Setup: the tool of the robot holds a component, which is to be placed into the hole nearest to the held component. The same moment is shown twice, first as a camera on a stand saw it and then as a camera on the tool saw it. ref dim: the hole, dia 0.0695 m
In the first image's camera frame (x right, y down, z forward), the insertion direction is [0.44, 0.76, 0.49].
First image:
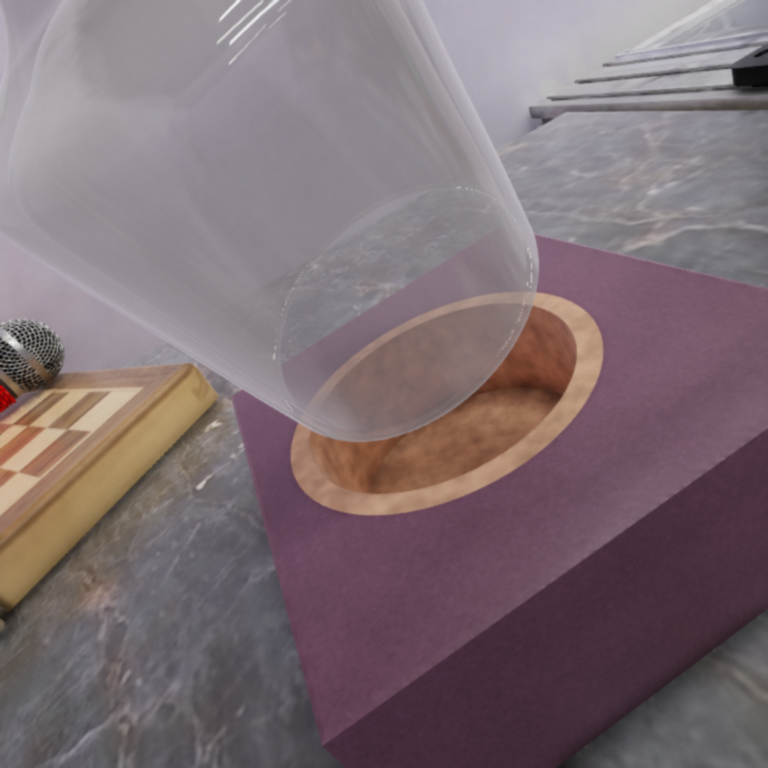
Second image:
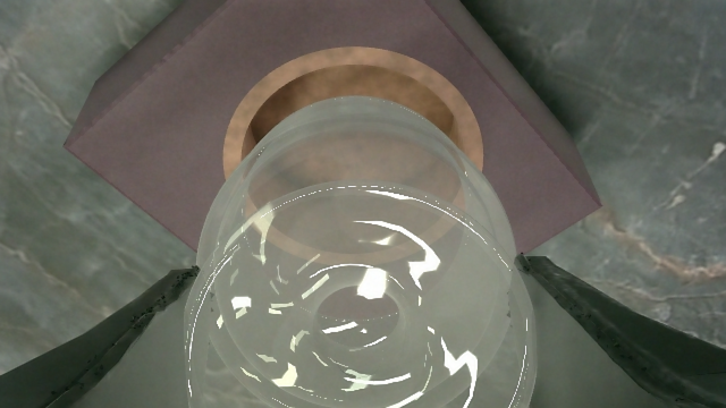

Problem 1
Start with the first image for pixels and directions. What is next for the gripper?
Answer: Tilt the component's rear end 11 degrees right and 22 degrees to the far side, pivoting on its leading end. Move the component 0.7 mm to the near side. Then slide it straight in.
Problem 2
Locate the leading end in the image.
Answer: [391, 302]
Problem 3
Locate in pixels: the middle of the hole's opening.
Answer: [433, 384]
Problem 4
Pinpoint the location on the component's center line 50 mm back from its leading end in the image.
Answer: [237, 134]
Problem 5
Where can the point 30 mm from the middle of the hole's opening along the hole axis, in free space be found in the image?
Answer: [379, 282]
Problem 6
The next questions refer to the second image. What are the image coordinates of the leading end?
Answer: [355, 214]
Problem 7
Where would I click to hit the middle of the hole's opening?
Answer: [353, 166]
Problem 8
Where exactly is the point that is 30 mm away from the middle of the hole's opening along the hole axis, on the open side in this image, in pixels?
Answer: [355, 224]
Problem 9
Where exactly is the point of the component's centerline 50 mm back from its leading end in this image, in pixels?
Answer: [356, 258]
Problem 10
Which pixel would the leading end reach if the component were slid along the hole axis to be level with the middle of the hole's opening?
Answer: [354, 168]
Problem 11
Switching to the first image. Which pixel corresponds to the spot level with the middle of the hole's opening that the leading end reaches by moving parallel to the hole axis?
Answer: [433, 383]
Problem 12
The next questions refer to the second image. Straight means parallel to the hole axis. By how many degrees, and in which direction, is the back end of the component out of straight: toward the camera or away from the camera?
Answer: 24°, toward the camera
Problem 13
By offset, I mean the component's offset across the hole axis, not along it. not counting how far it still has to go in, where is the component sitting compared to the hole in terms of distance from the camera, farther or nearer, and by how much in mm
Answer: farther, 0.8 mm
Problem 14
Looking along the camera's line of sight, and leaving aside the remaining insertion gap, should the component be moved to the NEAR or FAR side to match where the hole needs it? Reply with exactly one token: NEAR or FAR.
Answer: NEAR
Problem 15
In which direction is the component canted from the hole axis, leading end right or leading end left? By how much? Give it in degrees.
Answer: 0 degrees
